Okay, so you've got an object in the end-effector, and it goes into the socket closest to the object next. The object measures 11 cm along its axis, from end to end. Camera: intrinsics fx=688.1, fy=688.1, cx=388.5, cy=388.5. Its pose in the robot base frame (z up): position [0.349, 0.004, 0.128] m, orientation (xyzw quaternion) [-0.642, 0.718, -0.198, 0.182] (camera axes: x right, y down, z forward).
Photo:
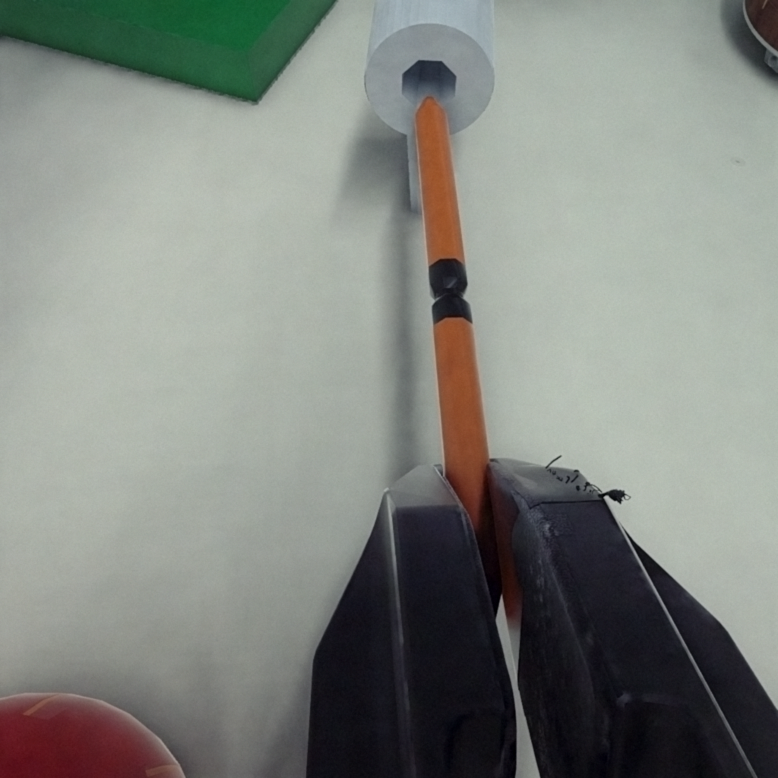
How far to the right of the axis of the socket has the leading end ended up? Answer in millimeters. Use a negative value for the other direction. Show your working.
Leading end at (429, 101), socket at (428, 85)
Gap along the axis ≈ 0.4 mm
Pushed straight in, it lands at (429, 100)
Its miss has a component of 1.3 px to the right
Scale that way ≈ 4.71 px/mm
Offset = 1.3 / 4.71 = 0.3 mm
Answer: +0.3
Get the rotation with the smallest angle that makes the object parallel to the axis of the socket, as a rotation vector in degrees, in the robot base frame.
[0, -1, -6]
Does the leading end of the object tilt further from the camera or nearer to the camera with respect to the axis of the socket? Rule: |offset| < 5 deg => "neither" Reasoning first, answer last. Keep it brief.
If it were straight, the object would be seen about 36° from end-on
It's seen about 35° from end-on
Its tail end leans 36 - 35 = 1° nearer to the camera, so its leading end points further from the camera
Answer: neither
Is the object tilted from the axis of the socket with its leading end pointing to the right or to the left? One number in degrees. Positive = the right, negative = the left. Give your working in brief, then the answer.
Leading end at (429, 101)
50 mm back along its center line: (447, 277)
If it were straight, that would be at (417, 281)
The difference has a component of 29.8 px to the right
At about 5.68 px/mm, that's 29.8 / 5.68 = 5.2 mm
Its tail end leans asin(5.2 / 50) = 6° that way, so its leading end points to the left
Answer: -6
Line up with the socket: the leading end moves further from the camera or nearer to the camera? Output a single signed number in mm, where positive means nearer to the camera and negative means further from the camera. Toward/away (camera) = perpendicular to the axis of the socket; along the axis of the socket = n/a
+3.6
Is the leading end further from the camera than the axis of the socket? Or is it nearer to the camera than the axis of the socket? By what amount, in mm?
3.6 mm further
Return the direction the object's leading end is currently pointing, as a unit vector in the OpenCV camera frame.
[-0.03, -0.84, 0.54]
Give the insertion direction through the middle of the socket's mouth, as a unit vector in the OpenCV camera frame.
[0.07, -0.85, 0.52]
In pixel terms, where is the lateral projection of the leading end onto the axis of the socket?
(428, 86)
